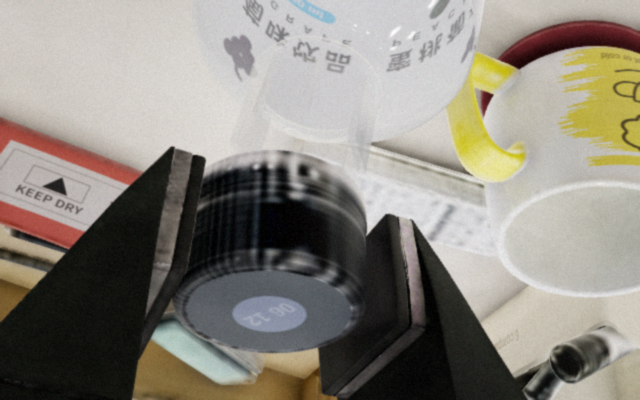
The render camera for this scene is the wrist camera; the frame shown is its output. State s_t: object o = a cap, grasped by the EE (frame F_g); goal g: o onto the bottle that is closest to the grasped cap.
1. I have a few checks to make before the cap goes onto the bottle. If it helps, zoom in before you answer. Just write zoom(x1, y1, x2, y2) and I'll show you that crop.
zoom(120, 10, 500, 390)
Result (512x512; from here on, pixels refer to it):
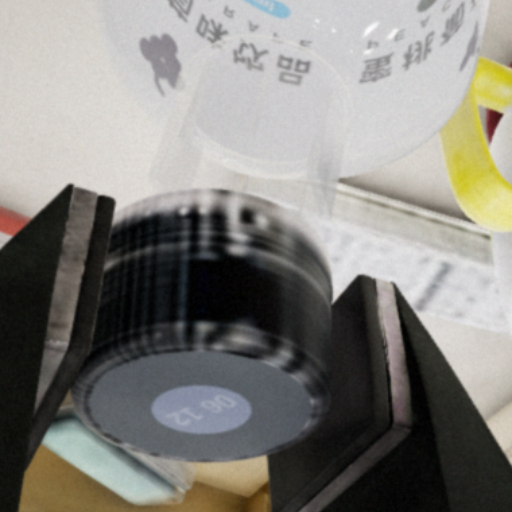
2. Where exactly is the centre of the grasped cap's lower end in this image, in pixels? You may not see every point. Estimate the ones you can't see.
(207, 270)
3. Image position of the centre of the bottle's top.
(238, 199)
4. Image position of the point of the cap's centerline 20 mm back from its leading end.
(201, 408)
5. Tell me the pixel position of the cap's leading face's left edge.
(82, 254)
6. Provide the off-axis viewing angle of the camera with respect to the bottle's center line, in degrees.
48 degrees
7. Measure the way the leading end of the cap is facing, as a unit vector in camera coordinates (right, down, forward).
[-0.01, -0.78, 0.62]
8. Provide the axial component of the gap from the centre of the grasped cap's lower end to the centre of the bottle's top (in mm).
14.7 mm
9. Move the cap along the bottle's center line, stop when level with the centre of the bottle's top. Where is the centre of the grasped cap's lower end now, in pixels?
(230, 189)
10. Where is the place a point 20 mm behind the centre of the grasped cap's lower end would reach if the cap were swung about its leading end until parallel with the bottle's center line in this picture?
(169, 404)
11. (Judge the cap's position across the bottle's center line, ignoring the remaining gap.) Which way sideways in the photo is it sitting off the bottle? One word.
left
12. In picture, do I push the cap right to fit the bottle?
Yes
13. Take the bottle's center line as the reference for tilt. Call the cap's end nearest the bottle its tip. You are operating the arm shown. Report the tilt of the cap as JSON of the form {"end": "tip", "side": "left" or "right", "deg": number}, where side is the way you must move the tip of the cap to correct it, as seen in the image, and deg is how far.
{"end": "tip", "side": "right", "deg": 10}
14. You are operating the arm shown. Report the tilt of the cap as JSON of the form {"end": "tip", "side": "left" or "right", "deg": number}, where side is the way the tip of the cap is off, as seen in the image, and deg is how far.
{"end": "tip", "side": "left", "deg": 10}
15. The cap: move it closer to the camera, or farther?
Farther
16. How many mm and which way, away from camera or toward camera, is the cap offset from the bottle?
1.6 mm toward the camera.
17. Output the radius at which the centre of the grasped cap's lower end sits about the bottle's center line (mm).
2.1 mm
